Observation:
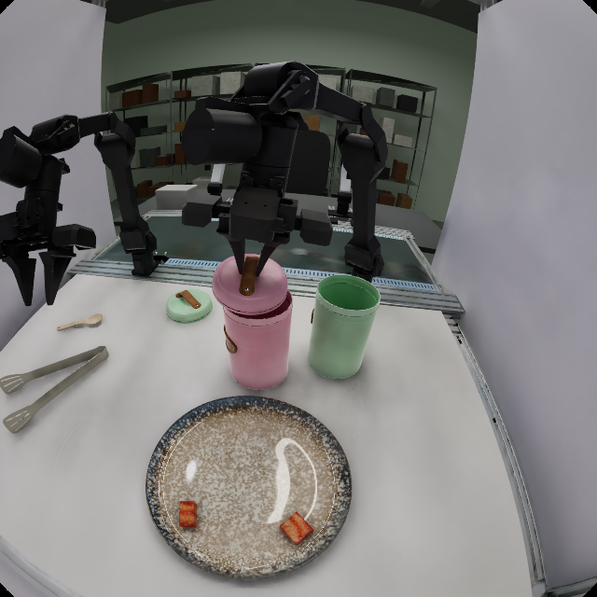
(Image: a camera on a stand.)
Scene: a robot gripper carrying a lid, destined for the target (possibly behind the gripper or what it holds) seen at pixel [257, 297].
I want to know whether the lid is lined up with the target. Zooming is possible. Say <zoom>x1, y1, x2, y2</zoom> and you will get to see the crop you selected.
<zoom>150, 220, 320, 390</zoom>
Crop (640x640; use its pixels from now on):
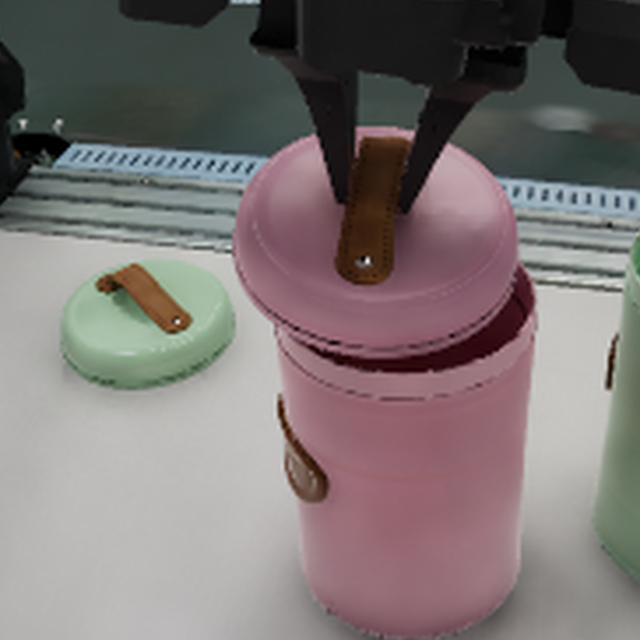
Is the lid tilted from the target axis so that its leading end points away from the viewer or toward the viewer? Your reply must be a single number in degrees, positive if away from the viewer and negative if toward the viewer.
+11
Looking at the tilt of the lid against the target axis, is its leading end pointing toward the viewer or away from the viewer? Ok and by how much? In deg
away, 11°
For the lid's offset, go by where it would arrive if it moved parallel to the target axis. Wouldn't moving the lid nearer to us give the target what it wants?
Yes
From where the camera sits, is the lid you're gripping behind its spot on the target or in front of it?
Behind
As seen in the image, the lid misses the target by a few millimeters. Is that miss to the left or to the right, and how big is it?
To the left, 11 mm
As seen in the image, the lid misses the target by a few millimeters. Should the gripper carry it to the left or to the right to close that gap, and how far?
To the right, 11 mm
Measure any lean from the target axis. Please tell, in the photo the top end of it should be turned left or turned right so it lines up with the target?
left
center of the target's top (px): (405, 290)
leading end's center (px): (375, 247)
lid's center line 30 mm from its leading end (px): (380, 190)
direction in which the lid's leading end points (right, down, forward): [-0.18, 0.68, 0.71]
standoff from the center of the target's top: 15 mm
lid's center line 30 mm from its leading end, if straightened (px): (374, 181)
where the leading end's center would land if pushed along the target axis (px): (376, 279)
